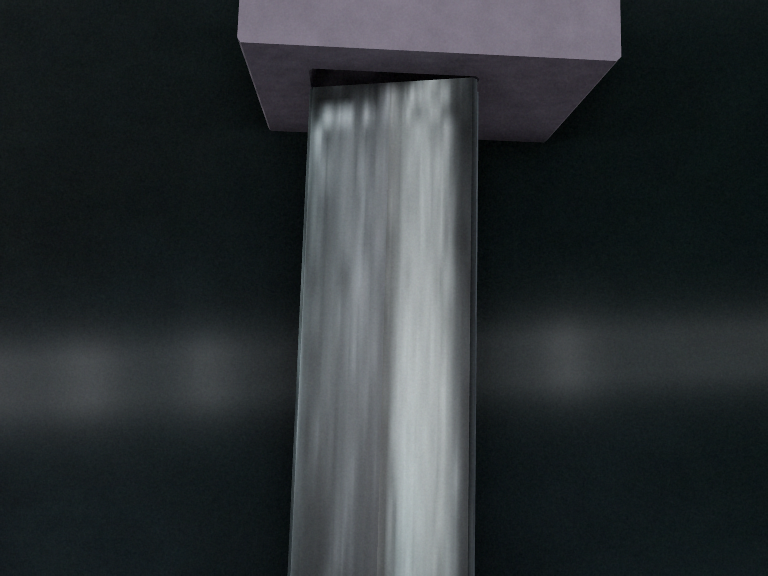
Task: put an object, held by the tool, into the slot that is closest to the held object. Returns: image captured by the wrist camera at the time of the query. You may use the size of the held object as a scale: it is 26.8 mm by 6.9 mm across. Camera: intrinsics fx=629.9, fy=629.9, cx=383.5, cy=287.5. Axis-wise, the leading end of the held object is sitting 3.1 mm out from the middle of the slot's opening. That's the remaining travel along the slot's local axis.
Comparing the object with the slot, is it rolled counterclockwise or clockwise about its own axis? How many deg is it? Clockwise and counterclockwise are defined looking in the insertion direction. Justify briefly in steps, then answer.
Across its leading end, its midline runs from (314, 96) to (477, 87)
Matched to the slot, that would run from (311, 87) to (476, 96)
So it's rolled about 14° counterclockwise
Answer: counterclockwise, 14°
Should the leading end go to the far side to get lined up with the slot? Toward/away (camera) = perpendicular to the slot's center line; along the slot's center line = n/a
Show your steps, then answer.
Leading end at (394, 92), slot at (393, 83)
Gap along the axis ≈ 3.1 mm
Pushed straight in, it lands at (394, 73)
Its miss has a component of 9.8 px to the near side
Scale that way ≈ 2.71 px/mm
Offset = 9.8 / 2.71 = 3.6 mm
Answer: yes
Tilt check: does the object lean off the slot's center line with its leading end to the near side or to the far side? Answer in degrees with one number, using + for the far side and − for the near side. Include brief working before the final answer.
If it were straight, the object would be seen about 66° from end-on
It's seen about 65° from end-on
Its rear end leans 66 - 65 = 1° to the near side, so its leading end points to the far side
Answer: 1
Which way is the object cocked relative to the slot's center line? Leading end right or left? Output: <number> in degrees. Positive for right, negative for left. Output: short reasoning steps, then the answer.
Leading end at (394, 92)
50 mm back along its center line: (385, 405)
If it were straight, that would be at (386, 405)
The difference has a component of 1.1 px left
At about 6.58 px/mm, that's 1.1 / 6.58 = 0.2 mm
Its rear end leans asin(0.2 / 50) = 0° that way
Answer: 0
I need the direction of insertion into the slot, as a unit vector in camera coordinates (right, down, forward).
[0.02, -0.99, 0.12]
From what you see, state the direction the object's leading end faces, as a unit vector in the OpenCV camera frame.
[0.03, -0.99, 0.13]
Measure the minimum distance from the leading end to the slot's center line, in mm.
3.6 mm
